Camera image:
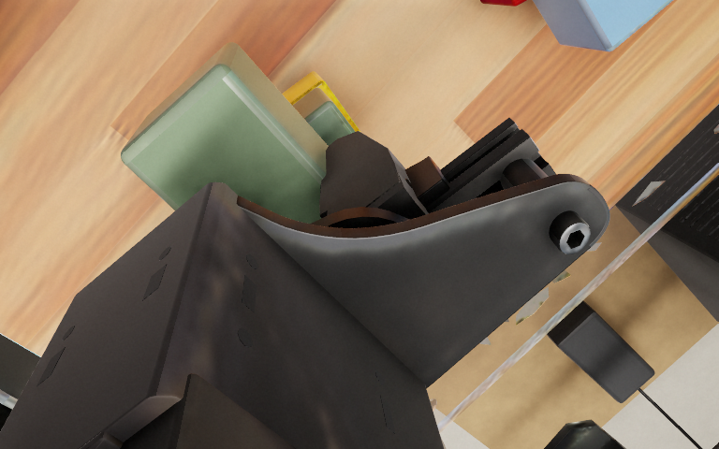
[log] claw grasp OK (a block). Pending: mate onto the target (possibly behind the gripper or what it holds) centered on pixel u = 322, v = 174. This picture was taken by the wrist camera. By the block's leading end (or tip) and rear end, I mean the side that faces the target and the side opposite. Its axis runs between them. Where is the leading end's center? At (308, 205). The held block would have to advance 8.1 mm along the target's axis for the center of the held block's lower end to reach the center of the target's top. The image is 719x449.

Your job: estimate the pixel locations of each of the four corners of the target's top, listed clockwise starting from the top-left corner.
(245, 171), (327, 98), (395, 177), (317, 244)
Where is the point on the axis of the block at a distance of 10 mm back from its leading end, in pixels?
(308, 221)
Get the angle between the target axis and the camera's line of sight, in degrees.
17
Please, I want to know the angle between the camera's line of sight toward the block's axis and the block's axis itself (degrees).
25
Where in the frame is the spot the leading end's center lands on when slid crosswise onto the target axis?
(326, 182)
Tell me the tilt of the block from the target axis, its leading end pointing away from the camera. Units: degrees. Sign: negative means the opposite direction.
-4
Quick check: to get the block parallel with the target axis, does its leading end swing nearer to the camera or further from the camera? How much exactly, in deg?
4° further
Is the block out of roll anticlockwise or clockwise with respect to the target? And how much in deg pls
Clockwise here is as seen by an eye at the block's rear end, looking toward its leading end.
0°
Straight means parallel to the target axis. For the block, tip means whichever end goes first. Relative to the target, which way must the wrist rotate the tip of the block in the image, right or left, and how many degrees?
Left, 6 degrees
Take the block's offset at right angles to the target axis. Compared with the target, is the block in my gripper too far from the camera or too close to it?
It's too far from the camera.
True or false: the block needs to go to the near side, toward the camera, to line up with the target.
True
